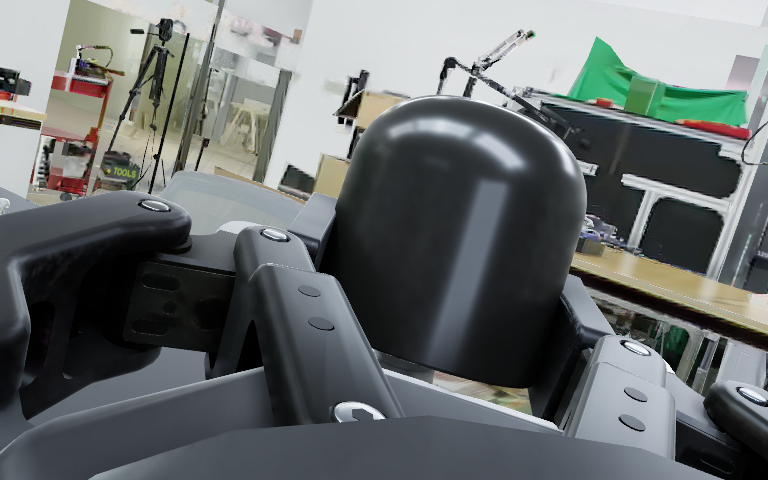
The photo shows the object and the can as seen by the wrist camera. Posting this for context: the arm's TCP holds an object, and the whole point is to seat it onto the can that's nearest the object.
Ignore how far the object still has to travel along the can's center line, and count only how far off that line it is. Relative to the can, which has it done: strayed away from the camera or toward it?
toward
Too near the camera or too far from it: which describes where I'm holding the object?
Too near the camera.
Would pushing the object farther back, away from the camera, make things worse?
No
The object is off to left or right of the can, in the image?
Right
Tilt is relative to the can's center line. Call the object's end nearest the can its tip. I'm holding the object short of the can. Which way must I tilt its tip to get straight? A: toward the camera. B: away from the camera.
B
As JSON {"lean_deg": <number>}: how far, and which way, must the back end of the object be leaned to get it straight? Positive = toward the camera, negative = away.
{"lean_deg": 8}
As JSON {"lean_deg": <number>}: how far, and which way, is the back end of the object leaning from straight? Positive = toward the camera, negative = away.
{"lean_deg": -8}
